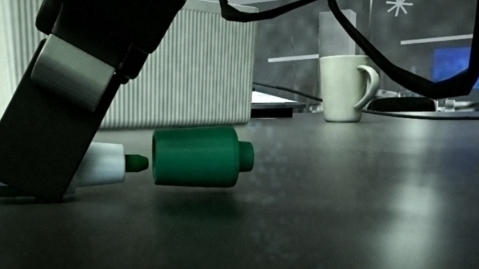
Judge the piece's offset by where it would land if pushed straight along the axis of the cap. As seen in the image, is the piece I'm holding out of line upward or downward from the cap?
downward

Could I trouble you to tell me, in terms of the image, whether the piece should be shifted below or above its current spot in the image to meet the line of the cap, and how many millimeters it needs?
Above, 1.6 mm

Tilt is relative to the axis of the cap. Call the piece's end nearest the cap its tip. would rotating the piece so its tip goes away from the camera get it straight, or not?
no

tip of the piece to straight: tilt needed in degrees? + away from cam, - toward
-4.0°
